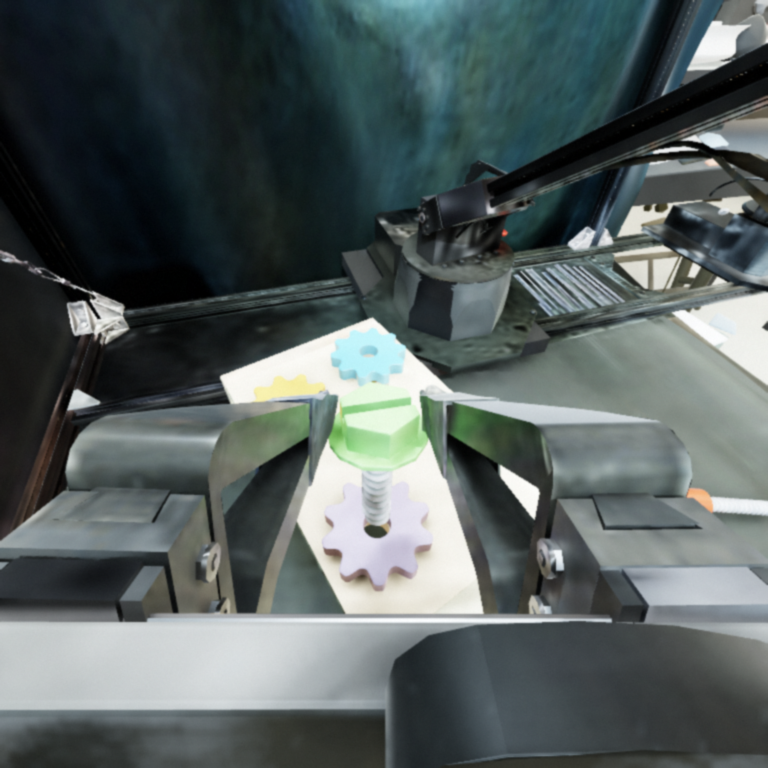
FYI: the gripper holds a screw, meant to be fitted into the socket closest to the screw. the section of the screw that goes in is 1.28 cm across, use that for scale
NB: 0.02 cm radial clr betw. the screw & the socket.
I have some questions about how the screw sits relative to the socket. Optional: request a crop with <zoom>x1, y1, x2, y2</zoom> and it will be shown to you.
<zoom>290, 420, 470, 600</zoom>
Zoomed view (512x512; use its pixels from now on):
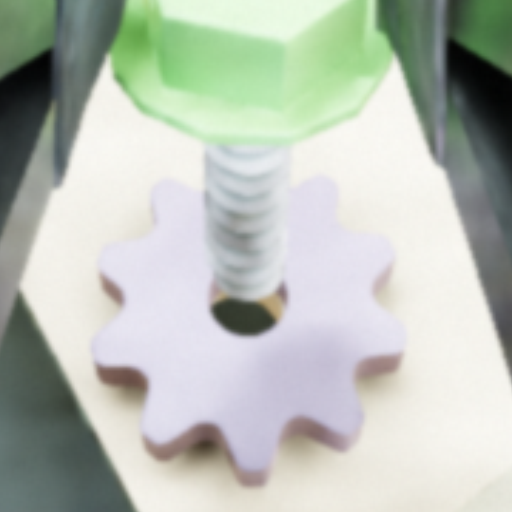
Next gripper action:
Tilt the screw's rear end 9° nearer to the camera, pivoting on its leading end. Move the screw 7 mm further from the camera. Then slide it straight in.
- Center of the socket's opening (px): [247, 296]
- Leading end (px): [248, 269]
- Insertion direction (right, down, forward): [-0.01, 0.70, 0.72]
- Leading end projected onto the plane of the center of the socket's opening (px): [248, 337]
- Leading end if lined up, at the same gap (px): [247, 225]
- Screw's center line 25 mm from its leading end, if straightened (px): [248, 183]
